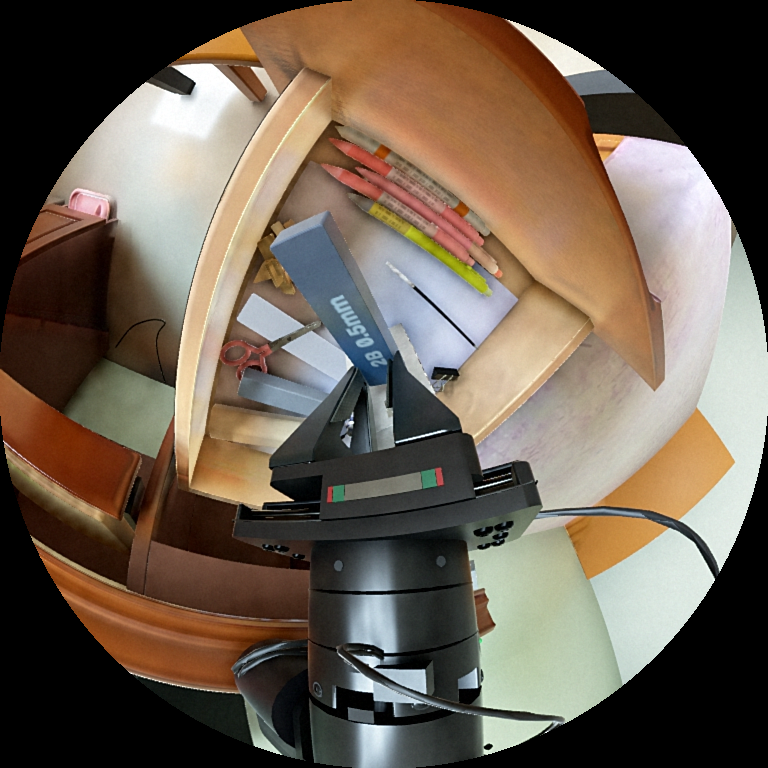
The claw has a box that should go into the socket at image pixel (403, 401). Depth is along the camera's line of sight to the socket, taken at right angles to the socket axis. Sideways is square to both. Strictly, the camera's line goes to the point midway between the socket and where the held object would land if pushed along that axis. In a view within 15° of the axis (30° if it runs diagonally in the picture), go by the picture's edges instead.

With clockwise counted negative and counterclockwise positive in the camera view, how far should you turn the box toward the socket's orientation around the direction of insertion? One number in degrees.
+18°
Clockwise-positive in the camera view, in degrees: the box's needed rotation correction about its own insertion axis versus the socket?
-18°
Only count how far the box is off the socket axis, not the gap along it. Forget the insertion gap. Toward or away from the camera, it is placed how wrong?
Too far away from the camera
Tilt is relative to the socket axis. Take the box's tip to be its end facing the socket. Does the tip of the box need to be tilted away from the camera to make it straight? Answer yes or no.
no
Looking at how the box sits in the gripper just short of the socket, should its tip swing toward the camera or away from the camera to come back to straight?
Its tip should swing 12° toward the camera.
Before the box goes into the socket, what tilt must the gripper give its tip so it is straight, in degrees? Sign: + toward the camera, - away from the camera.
+12°
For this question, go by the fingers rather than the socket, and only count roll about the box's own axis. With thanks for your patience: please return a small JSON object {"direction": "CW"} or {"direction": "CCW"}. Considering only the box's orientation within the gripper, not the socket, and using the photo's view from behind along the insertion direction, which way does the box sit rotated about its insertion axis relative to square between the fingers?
{"direction": "CW"}
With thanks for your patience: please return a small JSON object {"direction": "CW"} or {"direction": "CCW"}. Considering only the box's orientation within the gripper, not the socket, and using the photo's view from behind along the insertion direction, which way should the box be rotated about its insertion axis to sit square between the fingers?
{"direction": "CCW"}
